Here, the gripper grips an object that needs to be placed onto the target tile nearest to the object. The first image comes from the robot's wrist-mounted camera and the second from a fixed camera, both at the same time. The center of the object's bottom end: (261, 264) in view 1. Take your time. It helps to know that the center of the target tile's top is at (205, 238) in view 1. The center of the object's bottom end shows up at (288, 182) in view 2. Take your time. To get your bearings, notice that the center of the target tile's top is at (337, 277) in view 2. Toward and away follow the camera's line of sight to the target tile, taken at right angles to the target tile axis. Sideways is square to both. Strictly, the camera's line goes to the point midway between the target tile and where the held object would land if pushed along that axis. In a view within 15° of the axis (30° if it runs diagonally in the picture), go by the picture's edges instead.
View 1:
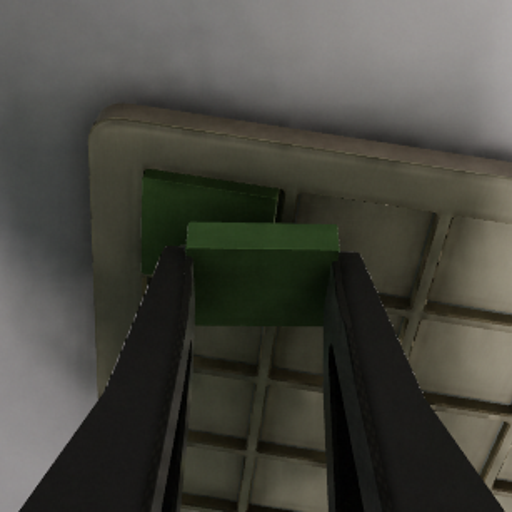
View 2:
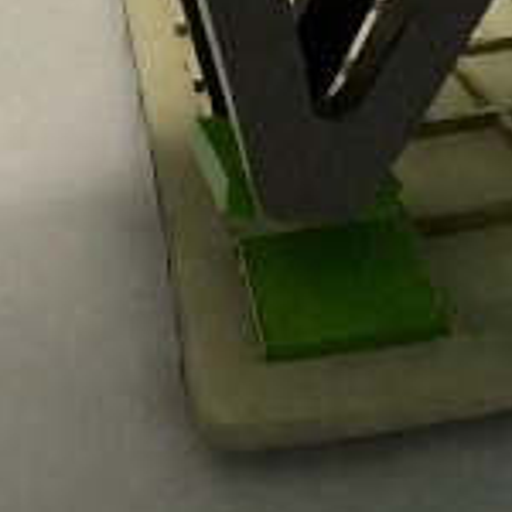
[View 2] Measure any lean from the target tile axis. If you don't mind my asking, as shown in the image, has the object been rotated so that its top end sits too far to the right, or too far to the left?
Its top end sits 9° too far to the right.
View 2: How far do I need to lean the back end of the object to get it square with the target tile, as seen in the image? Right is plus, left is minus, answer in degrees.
-9°
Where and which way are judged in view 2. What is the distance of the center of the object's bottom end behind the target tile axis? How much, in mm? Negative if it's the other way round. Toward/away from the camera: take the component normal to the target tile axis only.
10
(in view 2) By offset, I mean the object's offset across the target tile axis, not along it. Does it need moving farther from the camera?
No.
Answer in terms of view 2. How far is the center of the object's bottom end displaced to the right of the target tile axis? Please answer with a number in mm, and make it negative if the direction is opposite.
-7
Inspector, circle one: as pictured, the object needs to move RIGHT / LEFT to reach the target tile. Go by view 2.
Right
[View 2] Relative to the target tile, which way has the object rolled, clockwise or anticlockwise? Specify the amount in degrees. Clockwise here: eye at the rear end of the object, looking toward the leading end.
anticlockwise, 3°
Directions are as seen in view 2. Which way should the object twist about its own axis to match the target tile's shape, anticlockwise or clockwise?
clockwise
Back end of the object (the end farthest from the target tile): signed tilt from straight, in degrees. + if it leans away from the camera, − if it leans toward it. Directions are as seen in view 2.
11°
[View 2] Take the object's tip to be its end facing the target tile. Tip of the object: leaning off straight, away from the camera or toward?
Toward
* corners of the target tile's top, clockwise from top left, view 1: (140, 177), (277, 198), (264, 294), (139, 274)
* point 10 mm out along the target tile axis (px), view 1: (194, 276)
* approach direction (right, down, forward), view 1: [0.10, -0.56, 0.82]
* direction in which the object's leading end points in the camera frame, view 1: [-0.02, -0.72, 0.69]
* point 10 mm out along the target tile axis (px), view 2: (340, 217)
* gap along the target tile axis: 9 mm
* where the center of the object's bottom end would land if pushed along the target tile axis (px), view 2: (288, 234)
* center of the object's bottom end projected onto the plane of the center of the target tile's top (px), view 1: (268, 229)
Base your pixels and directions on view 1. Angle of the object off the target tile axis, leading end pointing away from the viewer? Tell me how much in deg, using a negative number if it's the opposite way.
-10
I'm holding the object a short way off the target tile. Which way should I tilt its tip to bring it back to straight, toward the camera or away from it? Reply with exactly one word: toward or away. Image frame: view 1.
away
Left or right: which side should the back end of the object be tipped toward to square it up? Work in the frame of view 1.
Left
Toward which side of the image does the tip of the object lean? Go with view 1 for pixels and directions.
Left
